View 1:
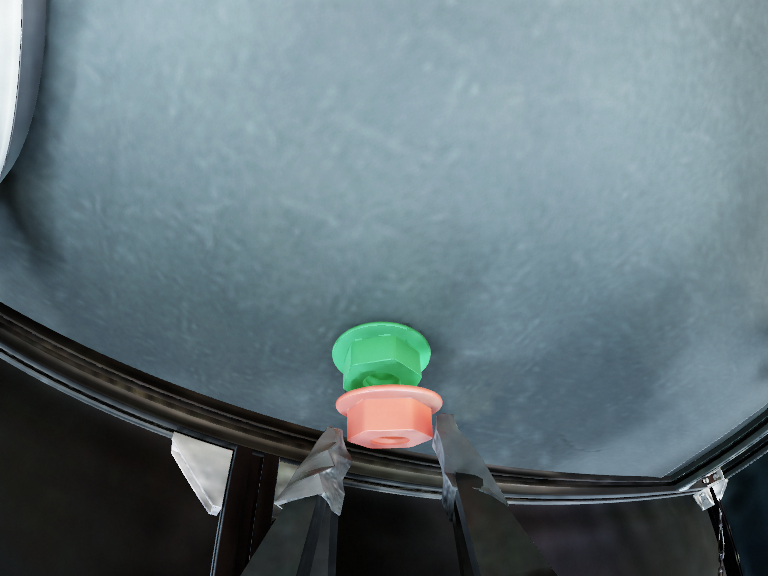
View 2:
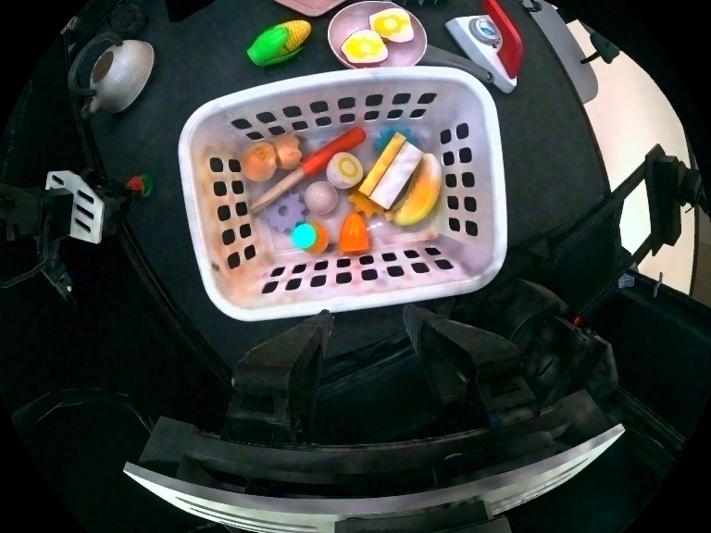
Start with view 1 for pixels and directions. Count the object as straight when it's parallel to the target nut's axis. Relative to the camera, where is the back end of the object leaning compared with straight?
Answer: Away from the camera
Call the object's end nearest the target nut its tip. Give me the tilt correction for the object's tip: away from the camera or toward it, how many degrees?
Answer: Away from the camera, 12°
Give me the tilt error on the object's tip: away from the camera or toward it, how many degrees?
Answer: Toward the camera, 12°
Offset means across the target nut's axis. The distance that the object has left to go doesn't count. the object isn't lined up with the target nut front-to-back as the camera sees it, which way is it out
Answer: back, away from the camera
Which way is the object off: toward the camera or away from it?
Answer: Away from the camera, 2.1 mm.
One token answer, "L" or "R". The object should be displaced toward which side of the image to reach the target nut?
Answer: L
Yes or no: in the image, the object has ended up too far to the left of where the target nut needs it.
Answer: No
